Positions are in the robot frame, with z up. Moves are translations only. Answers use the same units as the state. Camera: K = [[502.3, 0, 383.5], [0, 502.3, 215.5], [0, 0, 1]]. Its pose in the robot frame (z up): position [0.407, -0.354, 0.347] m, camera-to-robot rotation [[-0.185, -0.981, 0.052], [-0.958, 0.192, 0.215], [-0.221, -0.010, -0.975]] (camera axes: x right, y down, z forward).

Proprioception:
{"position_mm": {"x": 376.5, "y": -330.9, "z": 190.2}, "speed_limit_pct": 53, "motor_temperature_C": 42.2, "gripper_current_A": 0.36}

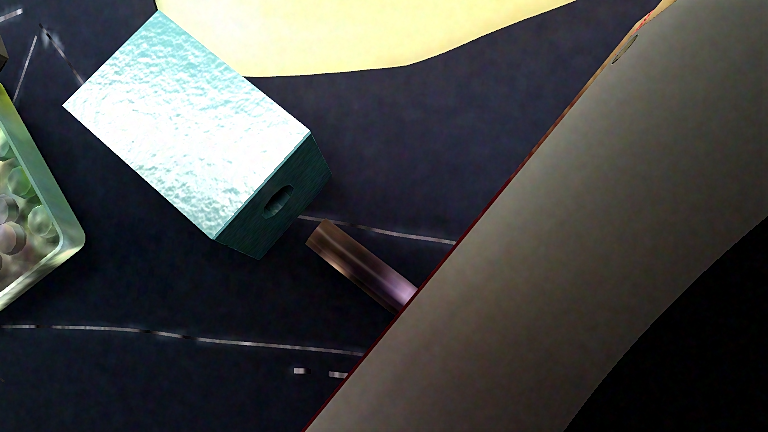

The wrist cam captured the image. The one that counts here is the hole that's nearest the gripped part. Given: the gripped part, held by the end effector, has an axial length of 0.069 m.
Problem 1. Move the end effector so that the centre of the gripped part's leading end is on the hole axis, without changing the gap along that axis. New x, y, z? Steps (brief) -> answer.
Now at {"x": 376.5, "y": -330.9, "z": 190.2}
Move by {"x": 0.4, "y": -0.4, "z": 4.6}
x: 376.5 + 0.4 = 376.9
y: -330.9 - 0.4 = -331.3
z: 190.2 + 4.6 = 194.8
=> {"x": 376.9, "y": -331.3, "z": 194.8}

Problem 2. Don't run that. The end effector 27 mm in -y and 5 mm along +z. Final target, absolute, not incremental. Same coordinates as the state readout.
{"x": 376.5, "y": -357.9, "z": 195.2}
